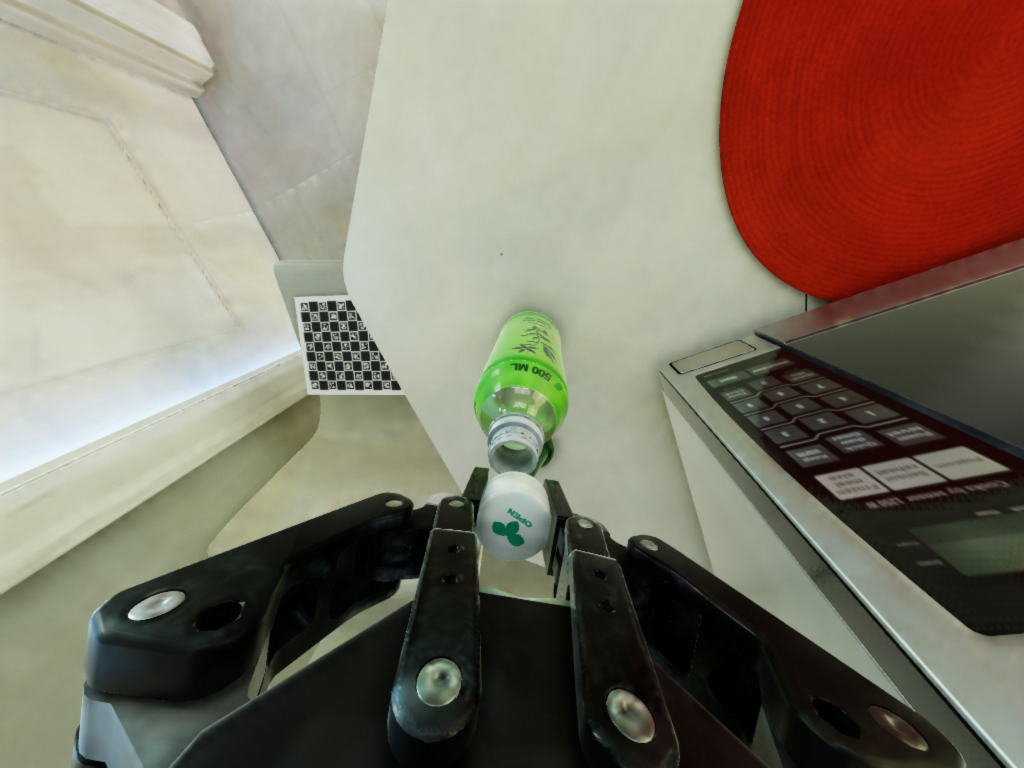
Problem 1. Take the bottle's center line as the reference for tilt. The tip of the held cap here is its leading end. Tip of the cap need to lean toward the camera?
Yes
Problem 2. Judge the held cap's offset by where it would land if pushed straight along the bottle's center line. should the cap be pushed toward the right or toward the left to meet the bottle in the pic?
toward the left
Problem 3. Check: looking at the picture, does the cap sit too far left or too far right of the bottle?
Too far right
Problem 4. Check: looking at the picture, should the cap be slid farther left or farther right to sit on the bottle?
Farther left
